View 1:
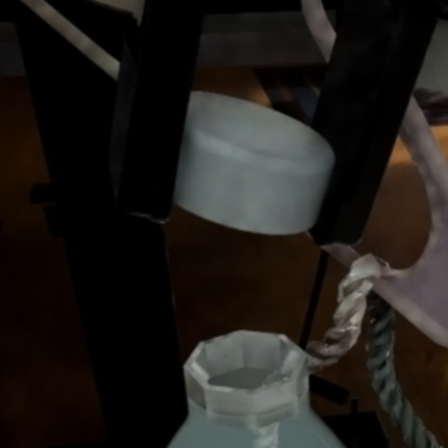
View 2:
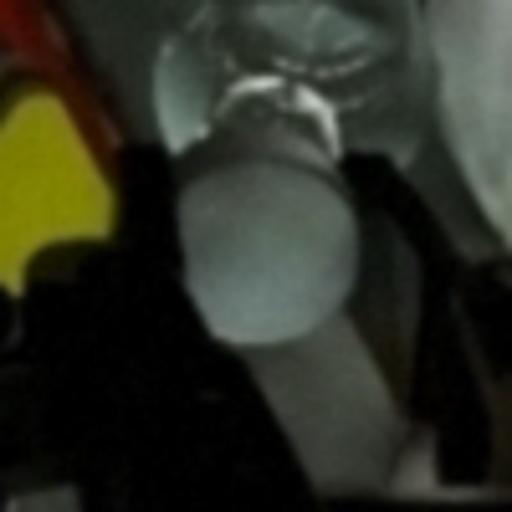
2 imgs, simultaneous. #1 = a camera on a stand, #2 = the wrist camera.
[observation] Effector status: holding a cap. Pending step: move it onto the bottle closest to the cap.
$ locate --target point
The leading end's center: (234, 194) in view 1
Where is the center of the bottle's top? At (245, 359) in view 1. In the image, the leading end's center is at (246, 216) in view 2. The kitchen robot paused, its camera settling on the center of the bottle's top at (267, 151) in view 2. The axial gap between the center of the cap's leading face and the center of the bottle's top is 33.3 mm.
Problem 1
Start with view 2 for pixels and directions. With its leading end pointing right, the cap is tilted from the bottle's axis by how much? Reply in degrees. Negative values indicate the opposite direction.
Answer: -18.1

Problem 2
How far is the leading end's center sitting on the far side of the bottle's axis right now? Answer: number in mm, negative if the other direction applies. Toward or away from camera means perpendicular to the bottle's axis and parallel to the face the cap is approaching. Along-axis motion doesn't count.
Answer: +0.3
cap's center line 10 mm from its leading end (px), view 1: (248, 136)
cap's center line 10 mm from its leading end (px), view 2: (258, 248)
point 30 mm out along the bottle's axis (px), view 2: (247, 206)
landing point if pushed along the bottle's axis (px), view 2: (268, 154)
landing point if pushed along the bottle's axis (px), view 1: (247, 360)
